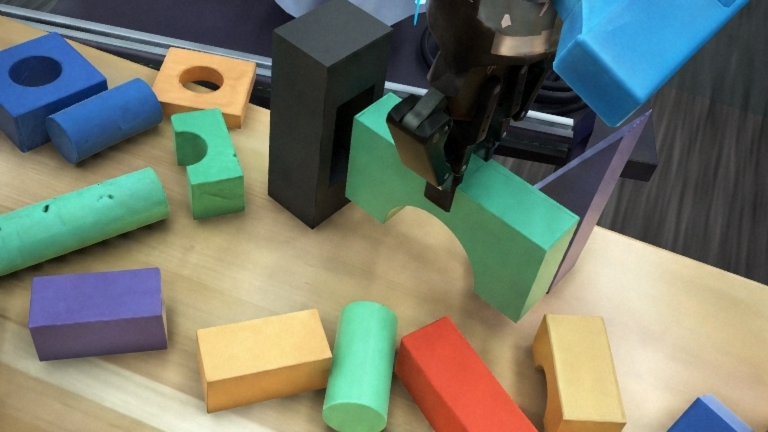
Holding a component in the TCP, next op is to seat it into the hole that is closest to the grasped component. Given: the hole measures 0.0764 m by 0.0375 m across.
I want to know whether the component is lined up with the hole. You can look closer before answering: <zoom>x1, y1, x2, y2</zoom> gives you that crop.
<zoom>180, 0, 560, 380</zoom>
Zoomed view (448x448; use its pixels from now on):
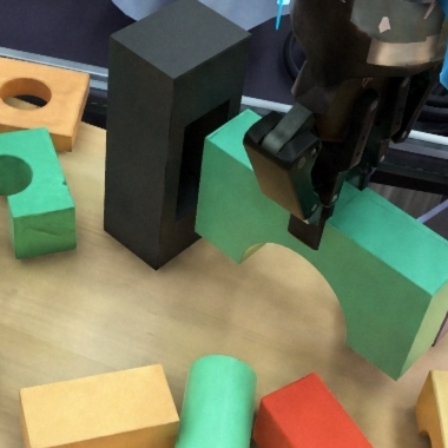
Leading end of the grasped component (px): (219, 171)
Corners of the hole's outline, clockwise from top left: (185, 126), (230, 98), (215, 194), (174, 223)
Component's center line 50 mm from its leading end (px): (285, 217)
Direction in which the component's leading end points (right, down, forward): [-0.74, -0.55, 0.38]
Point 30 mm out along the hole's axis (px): (239, 190)
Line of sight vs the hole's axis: 63 deg
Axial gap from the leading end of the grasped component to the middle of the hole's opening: 12 mm
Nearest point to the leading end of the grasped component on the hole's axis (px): (216, 173)
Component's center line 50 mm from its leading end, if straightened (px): (285, 217)
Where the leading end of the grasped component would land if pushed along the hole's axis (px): (204, 160)

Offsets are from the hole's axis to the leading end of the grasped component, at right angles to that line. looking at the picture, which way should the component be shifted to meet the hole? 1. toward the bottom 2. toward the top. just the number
1

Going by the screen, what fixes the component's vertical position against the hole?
Bring it lower

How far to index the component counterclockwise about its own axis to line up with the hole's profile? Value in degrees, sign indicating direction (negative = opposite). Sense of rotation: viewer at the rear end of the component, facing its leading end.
-1

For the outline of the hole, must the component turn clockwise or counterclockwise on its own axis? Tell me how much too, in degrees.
Clockwise, 1 deg
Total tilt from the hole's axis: 0 deg
